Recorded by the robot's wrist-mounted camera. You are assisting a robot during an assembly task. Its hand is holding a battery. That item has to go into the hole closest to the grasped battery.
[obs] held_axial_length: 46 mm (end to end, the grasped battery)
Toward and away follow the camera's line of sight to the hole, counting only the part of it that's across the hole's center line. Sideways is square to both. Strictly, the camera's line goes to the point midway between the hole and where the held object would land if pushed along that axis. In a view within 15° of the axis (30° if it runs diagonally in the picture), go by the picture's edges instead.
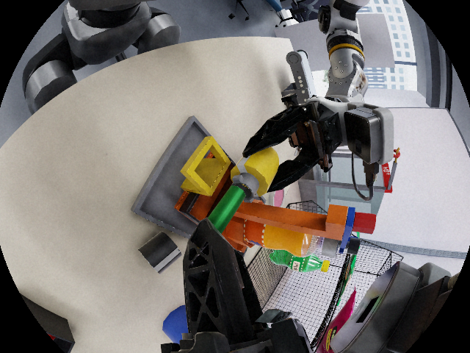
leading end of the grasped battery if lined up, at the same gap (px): [240, 193]
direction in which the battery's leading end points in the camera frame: [0.51, -0.69, 0.52]
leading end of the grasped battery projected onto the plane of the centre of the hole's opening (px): [239, 189]
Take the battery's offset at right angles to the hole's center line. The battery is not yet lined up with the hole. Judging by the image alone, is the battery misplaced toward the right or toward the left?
Toward the left
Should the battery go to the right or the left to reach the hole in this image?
The right
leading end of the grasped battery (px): [238, 191]
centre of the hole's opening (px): [241, 191]
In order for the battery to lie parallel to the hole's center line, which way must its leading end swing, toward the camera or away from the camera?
away
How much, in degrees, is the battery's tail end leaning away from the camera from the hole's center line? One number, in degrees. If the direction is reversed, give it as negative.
8
